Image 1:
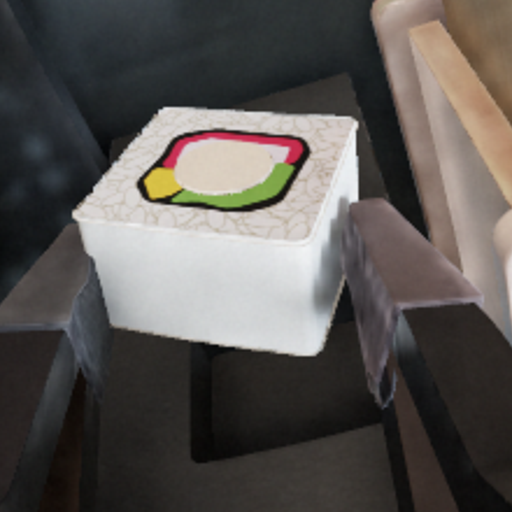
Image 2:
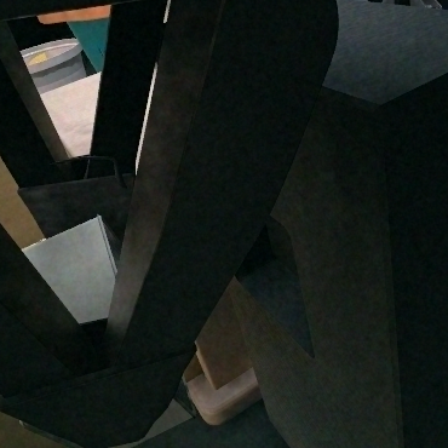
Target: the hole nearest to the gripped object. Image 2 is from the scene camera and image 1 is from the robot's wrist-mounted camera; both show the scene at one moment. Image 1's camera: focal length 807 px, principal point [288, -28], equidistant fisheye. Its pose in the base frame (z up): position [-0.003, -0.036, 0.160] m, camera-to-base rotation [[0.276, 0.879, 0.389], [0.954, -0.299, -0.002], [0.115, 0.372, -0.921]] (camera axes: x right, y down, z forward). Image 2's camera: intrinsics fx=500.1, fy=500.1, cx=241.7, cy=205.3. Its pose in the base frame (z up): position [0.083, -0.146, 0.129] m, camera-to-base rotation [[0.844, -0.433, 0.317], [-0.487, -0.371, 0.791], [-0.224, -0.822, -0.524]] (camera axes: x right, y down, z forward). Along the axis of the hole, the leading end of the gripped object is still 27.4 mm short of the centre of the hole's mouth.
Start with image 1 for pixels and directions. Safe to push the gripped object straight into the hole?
No. Tilt the gripped object's rear end 13° left, pivoting on its leading end. Turn it 19° counterclockwise, as seen from its rear end. Then push it straight in.
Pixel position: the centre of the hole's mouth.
[282, 366]
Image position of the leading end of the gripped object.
[238, 272]
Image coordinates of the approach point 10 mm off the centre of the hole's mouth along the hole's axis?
[267, 335]
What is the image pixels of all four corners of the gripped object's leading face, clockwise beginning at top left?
[176, 203], [364, 219], [321, 360], [95, 325]
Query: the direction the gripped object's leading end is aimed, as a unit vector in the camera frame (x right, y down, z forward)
[0.08, 0.95, 0.30]
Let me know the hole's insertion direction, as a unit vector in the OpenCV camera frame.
[0.28, 0.88, 0.39]
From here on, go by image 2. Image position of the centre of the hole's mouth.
[256, 258]
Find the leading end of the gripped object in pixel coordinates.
[150, 317]
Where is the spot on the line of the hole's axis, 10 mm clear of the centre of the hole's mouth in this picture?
[219, 279]
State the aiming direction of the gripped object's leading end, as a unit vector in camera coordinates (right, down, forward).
[0.91, -0.41, 0.10]
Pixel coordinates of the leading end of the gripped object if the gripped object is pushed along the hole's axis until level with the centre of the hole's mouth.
[255, 258]
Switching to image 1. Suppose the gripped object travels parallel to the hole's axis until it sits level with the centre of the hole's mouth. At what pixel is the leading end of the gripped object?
[283, 365]
